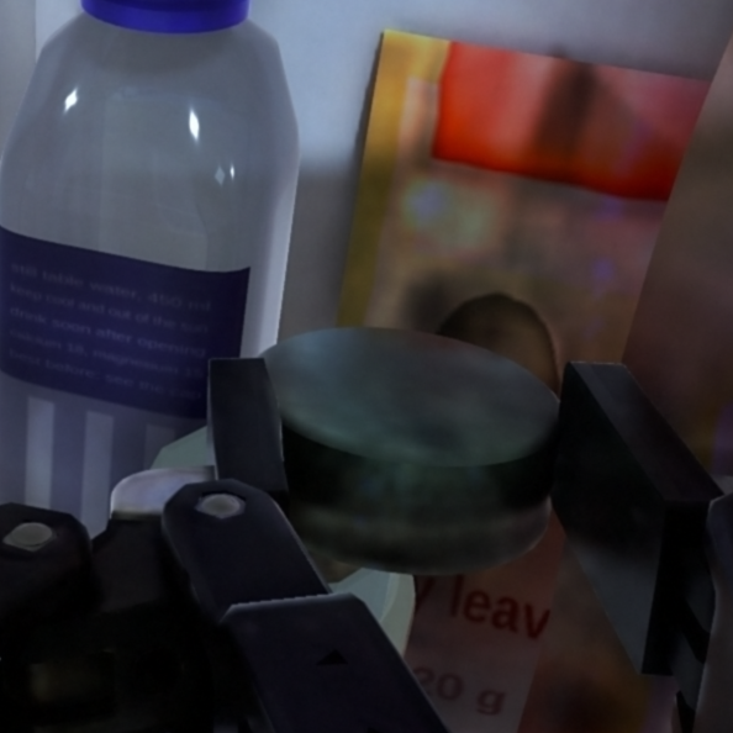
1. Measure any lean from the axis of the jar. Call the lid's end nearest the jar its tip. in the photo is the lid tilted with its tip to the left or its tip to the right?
right
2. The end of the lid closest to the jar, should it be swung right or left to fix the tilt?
It should be swung left.
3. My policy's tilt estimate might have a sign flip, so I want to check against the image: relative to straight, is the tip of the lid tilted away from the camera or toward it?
The tip is tilted toward the camera.
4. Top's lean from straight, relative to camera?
11° away from the camera.
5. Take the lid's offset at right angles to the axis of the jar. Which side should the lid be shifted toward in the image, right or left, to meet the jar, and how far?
Left, 16.0 mm
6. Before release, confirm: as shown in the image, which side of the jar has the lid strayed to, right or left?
Right
